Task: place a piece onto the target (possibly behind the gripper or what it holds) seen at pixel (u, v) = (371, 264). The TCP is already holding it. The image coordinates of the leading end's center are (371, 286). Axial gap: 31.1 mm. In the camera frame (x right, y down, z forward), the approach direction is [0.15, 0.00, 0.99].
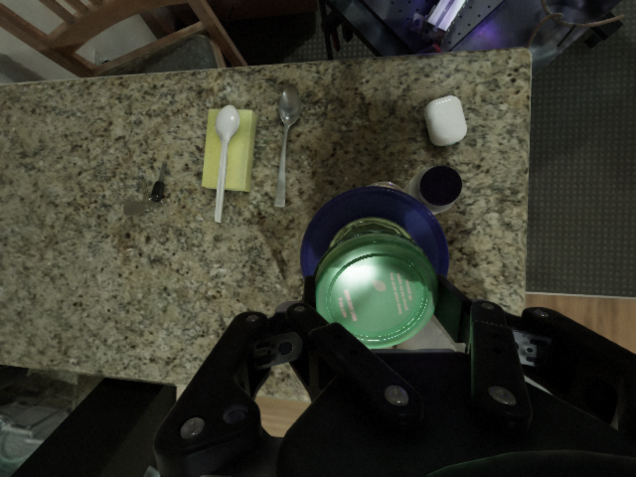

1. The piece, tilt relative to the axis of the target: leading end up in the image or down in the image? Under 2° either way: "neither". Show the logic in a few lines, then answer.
Leading end at (371, 286)
10 mm back along its center line: (375, 295)
If it were straight, that would be at (372, 289)
The difference has a component of 5.8 px down in the image
At about 1.76 px/mm, that's 5.8 / 1.76 = 3.3 mm
Its rear end leans asin(3.3 / 10) = 19° that way, so its leading end points up in the image
=> up

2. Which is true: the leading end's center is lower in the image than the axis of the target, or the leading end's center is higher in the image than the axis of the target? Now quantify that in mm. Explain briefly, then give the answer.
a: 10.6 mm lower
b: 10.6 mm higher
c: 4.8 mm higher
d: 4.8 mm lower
Leading end at (371, 286), target at (371, 264)
Gap along the axis ≈ 31.1 mm
Pushed straight on, it lands at (369, 278)
Its miss has a component of 14.7 px down in the image
Scale that way ≈ 1.39 px/mm
Offset = 14.7 / 1.39 = 10.6 mm
=> a
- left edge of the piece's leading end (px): (311, 289)
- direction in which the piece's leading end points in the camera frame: [0.00, -0.33, 0.94]
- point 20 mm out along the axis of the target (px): (373, 267)
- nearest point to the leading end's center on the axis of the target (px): (374, 269)
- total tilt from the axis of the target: 21°
